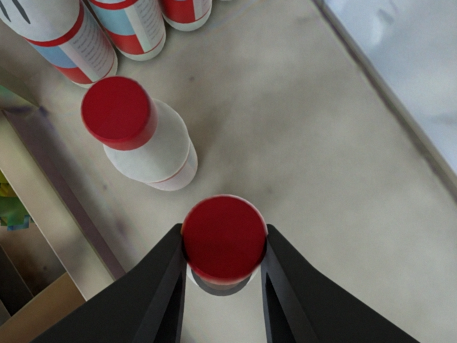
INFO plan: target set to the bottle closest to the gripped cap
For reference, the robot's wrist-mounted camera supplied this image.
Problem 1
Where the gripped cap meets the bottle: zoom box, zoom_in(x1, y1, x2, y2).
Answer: zoom_in(90, 133, 300, 343)
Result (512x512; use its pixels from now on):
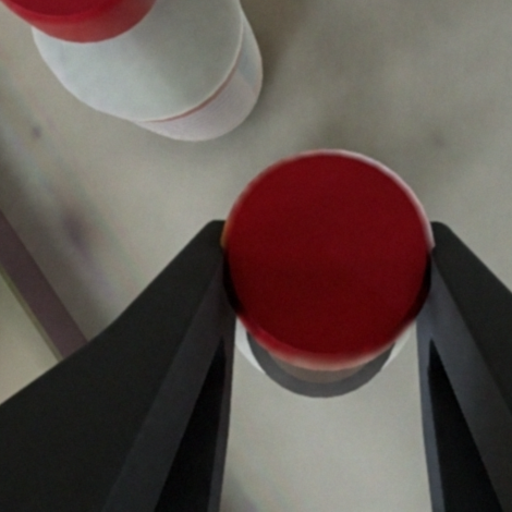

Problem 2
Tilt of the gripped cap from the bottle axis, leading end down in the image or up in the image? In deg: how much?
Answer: Down, 11.8 degrees

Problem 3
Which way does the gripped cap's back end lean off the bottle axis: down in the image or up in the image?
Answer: Up

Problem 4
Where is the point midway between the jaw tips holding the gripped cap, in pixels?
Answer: (326, 258)

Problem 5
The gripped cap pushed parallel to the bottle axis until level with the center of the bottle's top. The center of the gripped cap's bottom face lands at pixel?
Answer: (326, 262)

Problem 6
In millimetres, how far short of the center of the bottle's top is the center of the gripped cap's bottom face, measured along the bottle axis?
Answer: Unclear when looking along the axis: probably 6 to 19 mm. A look from the side would help.

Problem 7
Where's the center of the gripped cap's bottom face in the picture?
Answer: (326, 267)

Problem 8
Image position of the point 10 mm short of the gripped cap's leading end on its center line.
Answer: (327, 256)

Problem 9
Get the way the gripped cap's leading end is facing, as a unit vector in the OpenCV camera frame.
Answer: [-0.02, 0.31, 0.95]

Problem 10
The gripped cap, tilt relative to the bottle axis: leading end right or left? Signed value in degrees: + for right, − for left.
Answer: 0.2

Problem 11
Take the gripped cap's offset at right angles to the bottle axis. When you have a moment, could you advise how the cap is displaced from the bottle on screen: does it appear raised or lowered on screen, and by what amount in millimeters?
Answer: Raised, 7.6 mm

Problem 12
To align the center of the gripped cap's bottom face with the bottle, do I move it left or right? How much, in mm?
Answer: Left, 0.5 mm

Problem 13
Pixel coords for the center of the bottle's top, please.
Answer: (322, 318)
